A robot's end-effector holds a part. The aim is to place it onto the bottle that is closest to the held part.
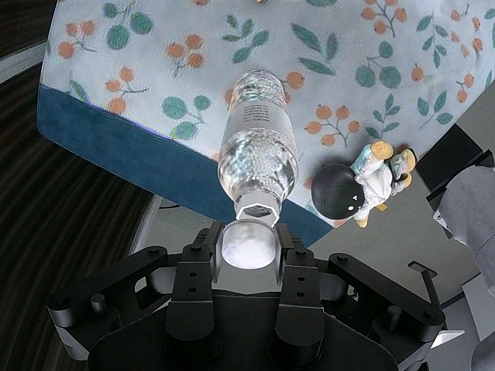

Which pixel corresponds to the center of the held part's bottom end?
[249, 236]
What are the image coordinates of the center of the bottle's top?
[257, 218]
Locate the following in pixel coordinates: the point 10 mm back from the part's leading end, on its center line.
[248, 250]
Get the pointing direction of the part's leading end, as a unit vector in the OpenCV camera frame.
[0.03, -0.64, 0.77]
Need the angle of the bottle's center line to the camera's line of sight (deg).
49
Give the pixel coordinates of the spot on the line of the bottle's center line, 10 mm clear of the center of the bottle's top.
[257, 231]
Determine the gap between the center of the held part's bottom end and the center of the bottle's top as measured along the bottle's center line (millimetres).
10.2
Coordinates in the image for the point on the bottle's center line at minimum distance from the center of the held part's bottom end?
[257, 231]
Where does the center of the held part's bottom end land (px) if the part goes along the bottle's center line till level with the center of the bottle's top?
[249, 223]
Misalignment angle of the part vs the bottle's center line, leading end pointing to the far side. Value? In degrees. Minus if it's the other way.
2
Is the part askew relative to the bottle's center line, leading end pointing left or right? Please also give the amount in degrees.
0°
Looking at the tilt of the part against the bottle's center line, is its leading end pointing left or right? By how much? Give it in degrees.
0°
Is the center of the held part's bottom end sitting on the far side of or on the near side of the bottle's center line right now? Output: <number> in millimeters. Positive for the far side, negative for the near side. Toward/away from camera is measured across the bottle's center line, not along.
4.8
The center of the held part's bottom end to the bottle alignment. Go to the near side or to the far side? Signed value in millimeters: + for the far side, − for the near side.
-4.8
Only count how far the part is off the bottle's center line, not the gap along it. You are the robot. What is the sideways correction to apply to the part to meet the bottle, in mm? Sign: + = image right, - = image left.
+4.7 mm
